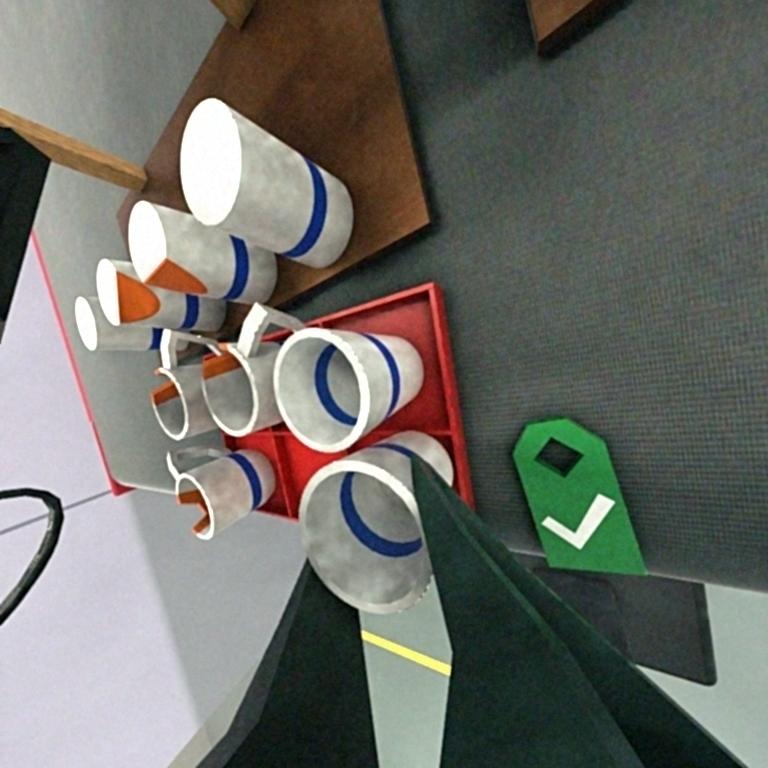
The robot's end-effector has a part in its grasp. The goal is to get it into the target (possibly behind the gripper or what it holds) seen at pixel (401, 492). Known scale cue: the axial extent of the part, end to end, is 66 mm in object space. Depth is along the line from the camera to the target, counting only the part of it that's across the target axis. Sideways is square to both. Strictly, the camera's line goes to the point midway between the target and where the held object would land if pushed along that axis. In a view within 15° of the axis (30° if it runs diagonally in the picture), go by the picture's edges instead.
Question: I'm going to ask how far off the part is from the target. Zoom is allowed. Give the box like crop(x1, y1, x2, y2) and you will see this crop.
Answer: crop(260, 290, 570, 600)
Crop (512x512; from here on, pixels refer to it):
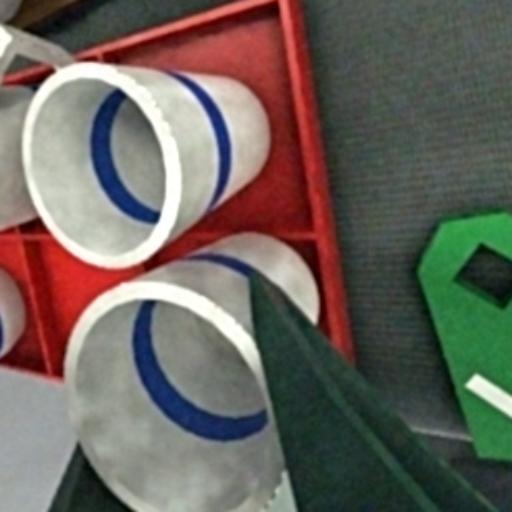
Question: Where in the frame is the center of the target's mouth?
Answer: [233, 333]
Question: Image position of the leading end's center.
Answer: [254, 295]
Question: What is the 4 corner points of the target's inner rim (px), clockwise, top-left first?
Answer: [138, 239], [316, 239], [348, 448], [171, 405]
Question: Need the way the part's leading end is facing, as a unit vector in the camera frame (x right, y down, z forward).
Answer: [0.39, -0.04, 0.92]
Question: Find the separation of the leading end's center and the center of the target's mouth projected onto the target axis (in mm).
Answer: 6 mm
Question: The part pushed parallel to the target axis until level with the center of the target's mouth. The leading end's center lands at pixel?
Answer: [260, 288]
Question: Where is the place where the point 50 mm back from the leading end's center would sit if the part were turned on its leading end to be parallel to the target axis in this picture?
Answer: [175, 387]
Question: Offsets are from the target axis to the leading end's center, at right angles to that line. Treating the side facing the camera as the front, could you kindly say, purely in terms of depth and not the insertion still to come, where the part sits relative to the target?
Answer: In front of it
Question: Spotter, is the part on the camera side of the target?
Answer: Yes
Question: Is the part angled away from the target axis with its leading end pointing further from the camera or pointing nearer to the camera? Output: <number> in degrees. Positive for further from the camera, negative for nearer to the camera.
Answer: 10
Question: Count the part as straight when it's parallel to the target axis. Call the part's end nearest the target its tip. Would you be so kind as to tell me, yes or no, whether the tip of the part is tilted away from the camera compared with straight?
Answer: Yes
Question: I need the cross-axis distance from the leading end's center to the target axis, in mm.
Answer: 24 mm
